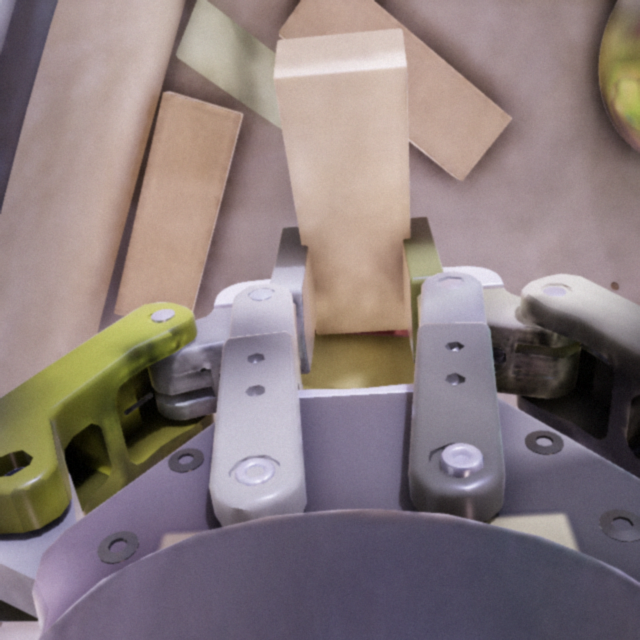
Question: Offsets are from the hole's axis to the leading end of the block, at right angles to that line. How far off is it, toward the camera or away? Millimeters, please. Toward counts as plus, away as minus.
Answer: +2.8 mm

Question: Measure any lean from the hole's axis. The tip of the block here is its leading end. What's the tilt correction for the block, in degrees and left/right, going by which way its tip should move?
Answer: 12° left
